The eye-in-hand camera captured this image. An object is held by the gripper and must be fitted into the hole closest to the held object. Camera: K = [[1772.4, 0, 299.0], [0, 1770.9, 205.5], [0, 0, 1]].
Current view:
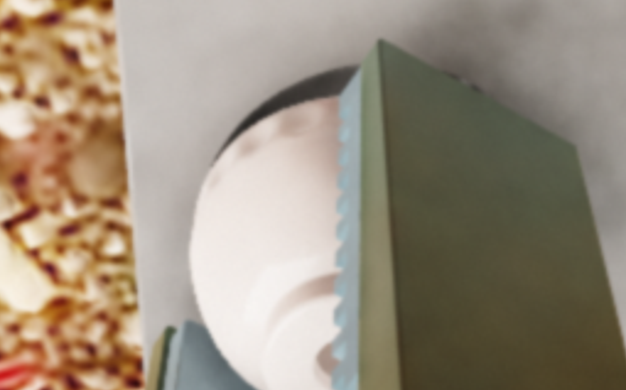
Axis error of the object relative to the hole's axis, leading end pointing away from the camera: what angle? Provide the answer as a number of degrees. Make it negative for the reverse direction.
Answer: 3
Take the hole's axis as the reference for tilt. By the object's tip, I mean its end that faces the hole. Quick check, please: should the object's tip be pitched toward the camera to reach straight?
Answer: Yes
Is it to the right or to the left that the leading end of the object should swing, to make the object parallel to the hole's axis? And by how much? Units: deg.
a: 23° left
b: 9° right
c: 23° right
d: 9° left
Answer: d
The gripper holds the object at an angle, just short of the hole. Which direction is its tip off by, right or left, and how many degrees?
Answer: Right, 9 degrees
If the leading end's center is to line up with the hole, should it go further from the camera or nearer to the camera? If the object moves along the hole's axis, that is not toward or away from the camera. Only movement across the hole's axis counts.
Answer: Further
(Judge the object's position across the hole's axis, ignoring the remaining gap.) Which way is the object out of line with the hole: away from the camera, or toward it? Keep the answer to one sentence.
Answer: It is out of line toward the camera.
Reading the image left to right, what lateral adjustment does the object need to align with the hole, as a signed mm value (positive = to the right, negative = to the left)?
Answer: +2.1 mm
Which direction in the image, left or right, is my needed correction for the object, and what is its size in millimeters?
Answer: Right, 2.1 mm
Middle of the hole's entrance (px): (369, 206)
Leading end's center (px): (355, 231)
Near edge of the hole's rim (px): (335, 68)
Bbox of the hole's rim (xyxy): [202, 63, 534, 335]
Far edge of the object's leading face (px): (385, 353)
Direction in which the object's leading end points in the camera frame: [0.04, -0.57, 0.82]
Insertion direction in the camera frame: [-0.12, -0.58, 0.80]
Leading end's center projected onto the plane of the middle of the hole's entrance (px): (349, 206)
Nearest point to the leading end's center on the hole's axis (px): (375, 230)
